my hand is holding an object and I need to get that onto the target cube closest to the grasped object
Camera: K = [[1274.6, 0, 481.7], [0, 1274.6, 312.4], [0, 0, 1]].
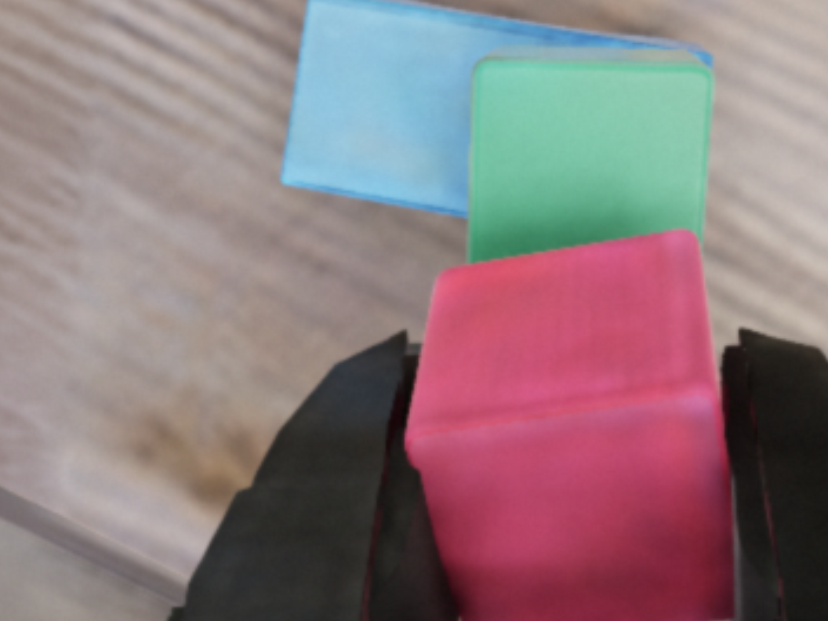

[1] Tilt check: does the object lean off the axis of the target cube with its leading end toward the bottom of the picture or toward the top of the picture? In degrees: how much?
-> 20 deg up

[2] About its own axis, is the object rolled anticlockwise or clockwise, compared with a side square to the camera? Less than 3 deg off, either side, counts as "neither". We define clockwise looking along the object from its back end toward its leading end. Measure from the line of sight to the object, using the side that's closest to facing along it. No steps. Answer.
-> Anticlockwise

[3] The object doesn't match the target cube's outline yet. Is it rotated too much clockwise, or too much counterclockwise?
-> It's rotated too much counterclockwise.

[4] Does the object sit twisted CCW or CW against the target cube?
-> It sits twisted 12° CCW.

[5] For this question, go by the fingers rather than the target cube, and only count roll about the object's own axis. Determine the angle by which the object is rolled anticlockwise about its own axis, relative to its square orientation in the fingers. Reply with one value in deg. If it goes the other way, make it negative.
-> 6

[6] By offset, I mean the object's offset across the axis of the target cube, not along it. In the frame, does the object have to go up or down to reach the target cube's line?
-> It has to go up in the frame.

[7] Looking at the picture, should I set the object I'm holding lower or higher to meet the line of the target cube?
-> higher

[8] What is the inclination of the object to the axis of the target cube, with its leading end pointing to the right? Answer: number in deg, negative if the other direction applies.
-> -1

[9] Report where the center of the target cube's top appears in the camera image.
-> (586, 182)

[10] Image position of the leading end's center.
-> (584, 354)

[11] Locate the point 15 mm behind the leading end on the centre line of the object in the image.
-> (584, 436)

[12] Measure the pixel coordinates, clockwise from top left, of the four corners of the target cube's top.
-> (468, 55), (718, 62), (701, 305), (464, 295)

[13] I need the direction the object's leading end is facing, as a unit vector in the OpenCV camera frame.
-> [0.07, -0.56, 0.83]

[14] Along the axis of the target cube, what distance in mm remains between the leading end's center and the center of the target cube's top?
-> Unclear when looking along the axis: roughly 10 to 27 mm. A side view would help.

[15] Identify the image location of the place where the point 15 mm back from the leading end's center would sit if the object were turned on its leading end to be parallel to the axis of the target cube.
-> (581, 394)

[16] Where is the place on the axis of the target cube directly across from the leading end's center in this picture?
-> (584, 199)

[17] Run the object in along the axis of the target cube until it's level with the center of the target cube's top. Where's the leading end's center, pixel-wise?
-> (586, 325)

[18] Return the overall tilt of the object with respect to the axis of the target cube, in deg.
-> 20
